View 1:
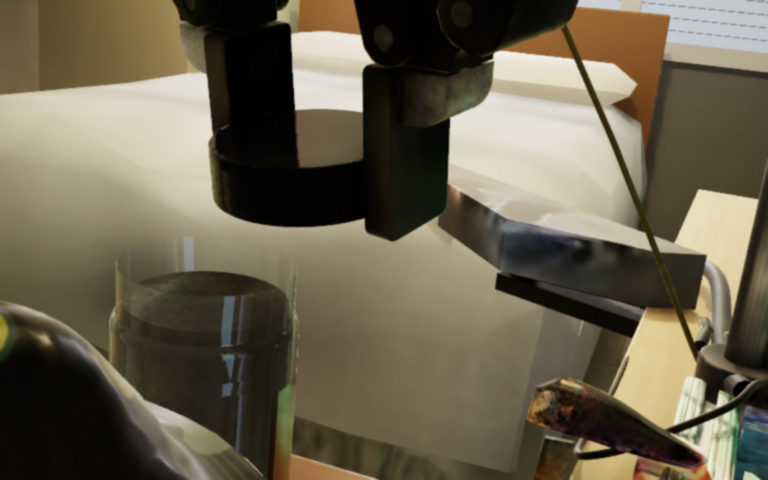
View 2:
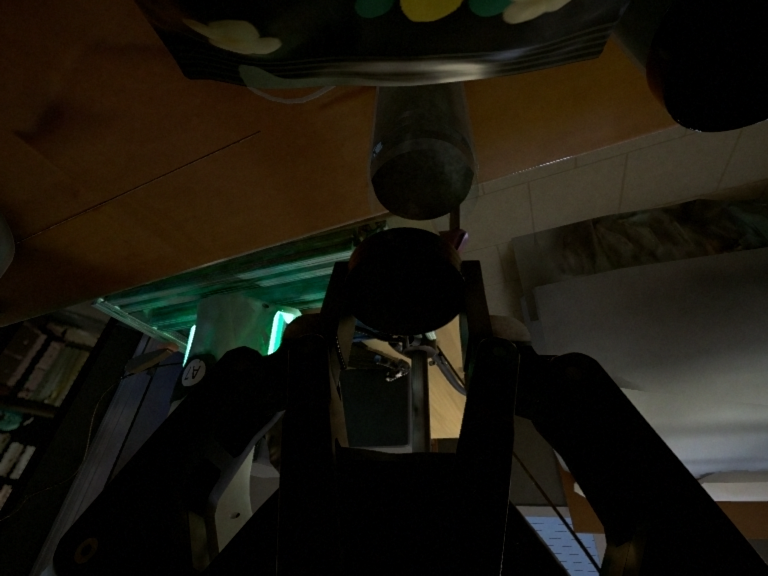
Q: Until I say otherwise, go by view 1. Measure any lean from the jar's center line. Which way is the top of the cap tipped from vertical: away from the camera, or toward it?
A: toward

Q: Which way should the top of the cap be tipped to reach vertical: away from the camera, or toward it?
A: away

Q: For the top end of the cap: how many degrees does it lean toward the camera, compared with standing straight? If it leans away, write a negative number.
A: +7°

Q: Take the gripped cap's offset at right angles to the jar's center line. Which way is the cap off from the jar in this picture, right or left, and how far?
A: Right, 22 mm

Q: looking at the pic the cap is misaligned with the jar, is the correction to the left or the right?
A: to the left

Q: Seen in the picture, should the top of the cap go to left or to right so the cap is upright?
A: right

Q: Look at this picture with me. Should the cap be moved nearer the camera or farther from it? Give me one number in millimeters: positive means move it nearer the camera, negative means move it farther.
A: +11 mm
